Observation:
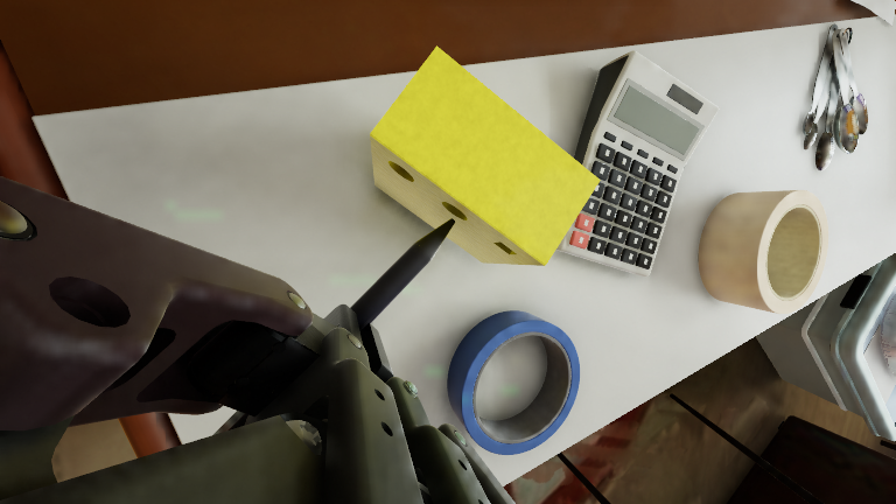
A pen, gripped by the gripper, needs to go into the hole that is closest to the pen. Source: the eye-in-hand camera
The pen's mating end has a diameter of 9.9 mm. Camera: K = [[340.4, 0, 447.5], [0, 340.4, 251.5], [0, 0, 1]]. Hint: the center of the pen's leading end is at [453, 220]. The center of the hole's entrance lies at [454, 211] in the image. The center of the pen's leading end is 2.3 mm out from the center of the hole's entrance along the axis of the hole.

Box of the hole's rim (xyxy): [441, 201, 467, 220]
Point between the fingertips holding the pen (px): [339, 336]
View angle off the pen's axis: 70°
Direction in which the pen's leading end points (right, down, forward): [0.66, -0.70, 0.27]
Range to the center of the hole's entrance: 14.0 cm
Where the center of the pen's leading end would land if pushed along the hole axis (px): [456, 216]
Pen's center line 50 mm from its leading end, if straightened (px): [384, 319]

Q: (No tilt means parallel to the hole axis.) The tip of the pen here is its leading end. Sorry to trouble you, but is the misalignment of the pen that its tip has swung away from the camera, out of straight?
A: Yes

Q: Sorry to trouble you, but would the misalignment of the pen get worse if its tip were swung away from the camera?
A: Yes

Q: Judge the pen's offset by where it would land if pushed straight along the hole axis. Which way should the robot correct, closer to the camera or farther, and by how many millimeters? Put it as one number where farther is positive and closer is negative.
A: -5.6 mm

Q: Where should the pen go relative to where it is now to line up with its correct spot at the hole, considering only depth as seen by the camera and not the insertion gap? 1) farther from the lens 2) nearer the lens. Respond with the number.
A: 2

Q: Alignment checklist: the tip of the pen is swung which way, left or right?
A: right

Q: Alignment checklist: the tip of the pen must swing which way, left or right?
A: left
